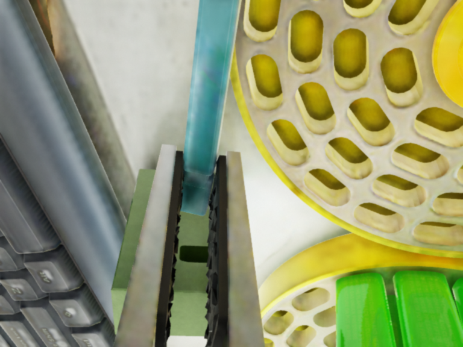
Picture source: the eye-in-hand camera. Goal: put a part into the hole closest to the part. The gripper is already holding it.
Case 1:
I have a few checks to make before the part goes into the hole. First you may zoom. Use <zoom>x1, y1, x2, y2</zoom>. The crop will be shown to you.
<zoom>90, 70, 330, 310</zoom>
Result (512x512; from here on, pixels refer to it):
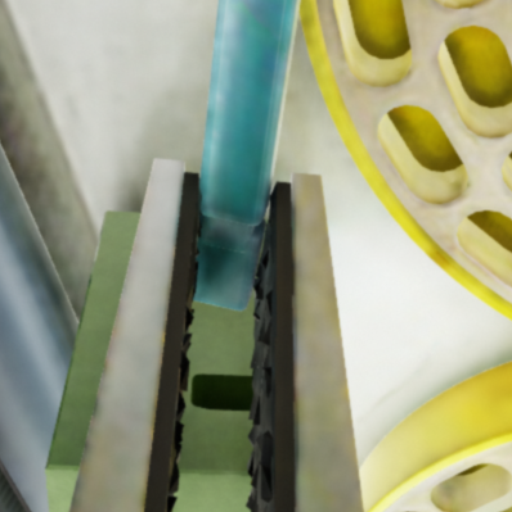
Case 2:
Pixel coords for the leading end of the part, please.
(216, 297)
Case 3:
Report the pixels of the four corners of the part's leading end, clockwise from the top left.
(189, 280), (252, 295), (244, 316), (180, 300)
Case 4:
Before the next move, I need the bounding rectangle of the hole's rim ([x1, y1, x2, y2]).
[190, 374, 269, 411]
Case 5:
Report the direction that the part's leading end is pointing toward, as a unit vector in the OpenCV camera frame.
[-0.16, 0.82, 0.55]
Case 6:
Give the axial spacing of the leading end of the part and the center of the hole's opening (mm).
19.2
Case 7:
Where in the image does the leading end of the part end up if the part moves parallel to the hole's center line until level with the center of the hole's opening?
(211, 392)
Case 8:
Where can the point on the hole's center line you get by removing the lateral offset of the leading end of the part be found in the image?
(237, 298)
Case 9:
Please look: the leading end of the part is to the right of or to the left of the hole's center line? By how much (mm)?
2.9 mm left
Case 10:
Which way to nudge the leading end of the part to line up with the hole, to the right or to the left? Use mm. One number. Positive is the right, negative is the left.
+2.9
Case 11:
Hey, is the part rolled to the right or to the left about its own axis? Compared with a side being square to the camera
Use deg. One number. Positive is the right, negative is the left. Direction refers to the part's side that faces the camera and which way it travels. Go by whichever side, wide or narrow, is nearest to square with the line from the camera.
-10
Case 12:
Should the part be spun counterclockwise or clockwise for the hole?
Counterclockwise
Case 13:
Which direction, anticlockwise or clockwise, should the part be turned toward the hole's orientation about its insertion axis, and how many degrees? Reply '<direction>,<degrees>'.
anticlockwise,13
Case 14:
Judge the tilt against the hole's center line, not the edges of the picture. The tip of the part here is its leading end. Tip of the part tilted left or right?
Left
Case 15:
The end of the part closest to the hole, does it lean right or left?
It leans left.
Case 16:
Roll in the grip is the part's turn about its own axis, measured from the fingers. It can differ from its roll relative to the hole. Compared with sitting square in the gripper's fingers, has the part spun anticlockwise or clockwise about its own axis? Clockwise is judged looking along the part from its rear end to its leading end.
clockwise
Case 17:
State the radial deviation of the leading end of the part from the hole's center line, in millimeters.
2.9
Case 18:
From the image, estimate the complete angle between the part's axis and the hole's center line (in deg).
4
